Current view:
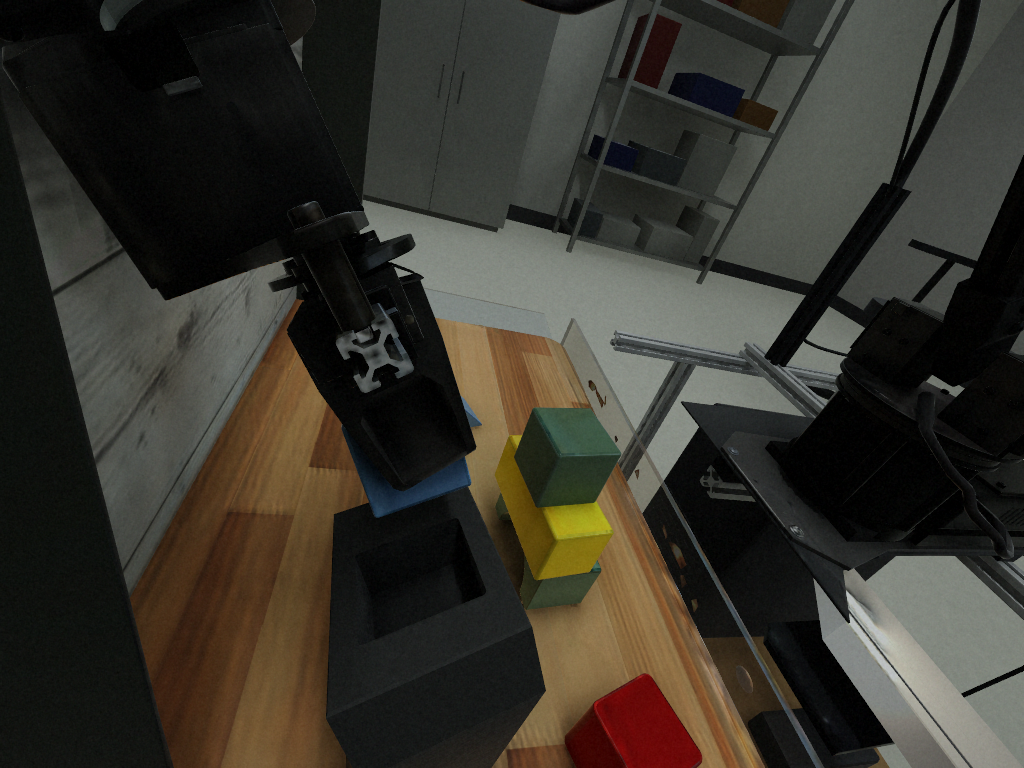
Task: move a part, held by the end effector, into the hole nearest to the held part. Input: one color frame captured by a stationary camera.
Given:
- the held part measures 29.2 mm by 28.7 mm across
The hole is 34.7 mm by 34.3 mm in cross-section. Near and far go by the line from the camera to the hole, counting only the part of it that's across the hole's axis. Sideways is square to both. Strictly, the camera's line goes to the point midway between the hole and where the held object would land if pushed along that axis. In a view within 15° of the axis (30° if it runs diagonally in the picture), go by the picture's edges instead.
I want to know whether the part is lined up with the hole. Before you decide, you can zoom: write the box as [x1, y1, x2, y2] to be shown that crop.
[270, 420, 590, 740]
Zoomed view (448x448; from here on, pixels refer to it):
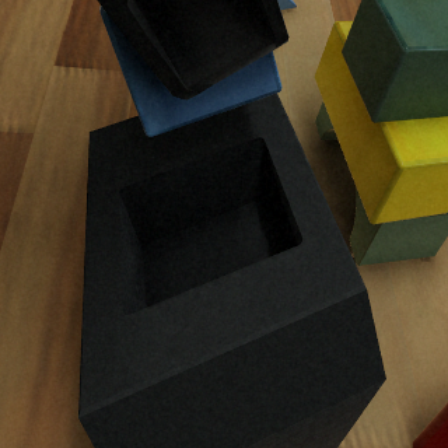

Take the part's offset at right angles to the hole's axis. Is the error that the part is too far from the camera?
Yes

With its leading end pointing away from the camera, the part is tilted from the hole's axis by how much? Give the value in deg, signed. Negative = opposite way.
-1

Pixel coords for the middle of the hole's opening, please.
(203, 213)

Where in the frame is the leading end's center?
(208, 81)

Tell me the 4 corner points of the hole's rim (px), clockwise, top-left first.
(119, 188), (263, 135), (304, 242), (122, 318)

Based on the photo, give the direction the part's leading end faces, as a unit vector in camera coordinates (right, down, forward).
[0.18, 0.91, 0.38]

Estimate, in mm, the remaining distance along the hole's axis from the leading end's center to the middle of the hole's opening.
19 mm

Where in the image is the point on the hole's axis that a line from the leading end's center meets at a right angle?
(179, 141)

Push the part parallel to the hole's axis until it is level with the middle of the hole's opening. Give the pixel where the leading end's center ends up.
(228, 147)

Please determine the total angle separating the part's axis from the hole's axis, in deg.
1°
